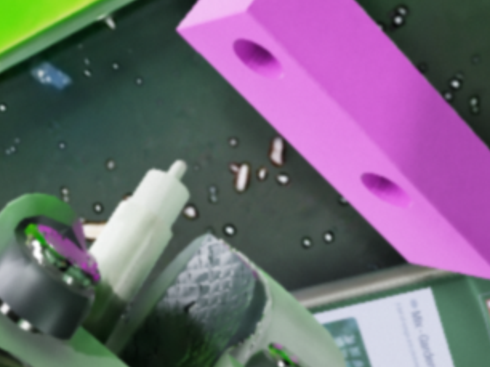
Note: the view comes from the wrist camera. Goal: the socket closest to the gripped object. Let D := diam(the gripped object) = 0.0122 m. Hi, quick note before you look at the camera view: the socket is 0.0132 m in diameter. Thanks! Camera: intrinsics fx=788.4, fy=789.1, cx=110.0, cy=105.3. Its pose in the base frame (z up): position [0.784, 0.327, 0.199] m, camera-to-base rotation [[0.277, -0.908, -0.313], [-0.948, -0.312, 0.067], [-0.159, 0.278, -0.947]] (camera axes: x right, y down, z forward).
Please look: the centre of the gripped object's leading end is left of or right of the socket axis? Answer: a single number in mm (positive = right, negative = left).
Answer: 0.3
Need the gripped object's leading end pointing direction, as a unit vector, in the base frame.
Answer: [0.69, -0.24, -0.68]
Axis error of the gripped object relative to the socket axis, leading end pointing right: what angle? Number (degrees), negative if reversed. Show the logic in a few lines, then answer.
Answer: Leading end at [183, 161]
30 mm back along its center line: [106, 281]
If it were straight, that would be at [96, 278]
The difference has a component of 9.9 px right
At about 5.14 px/mm, that's 9.9 / 5.14 = 1.9 mm
Its back end leans asin(1.9 / 30) = 4° that way, so its leading end points left
Answer: -4
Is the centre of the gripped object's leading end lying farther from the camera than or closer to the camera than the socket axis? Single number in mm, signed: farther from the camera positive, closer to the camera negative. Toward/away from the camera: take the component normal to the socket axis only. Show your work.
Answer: Leading end at [183, 161], socket at [257, 59]
Gap along the axis ≈ 29.9 mm
Pushed straight in, it lands at [261, 56]
Its miss has a component of 4.3 px closer to the camera
Scale that way ≈ 1.93 px/mm
Offset = 4.3 / 1.93 = 2.2 mm
Answer: -2.2
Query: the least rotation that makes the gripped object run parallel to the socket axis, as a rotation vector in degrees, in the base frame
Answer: [-5, -8, -2]
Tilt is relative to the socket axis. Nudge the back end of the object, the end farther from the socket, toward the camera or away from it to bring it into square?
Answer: Away from it
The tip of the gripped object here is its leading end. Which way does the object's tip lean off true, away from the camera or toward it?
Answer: Away
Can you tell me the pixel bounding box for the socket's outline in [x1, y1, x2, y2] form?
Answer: [232, 38, 283, 79]
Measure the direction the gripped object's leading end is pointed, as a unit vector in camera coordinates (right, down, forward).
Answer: [0.53, -0.74, 0.41]
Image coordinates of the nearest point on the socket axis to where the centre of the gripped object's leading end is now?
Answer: [180, 163]
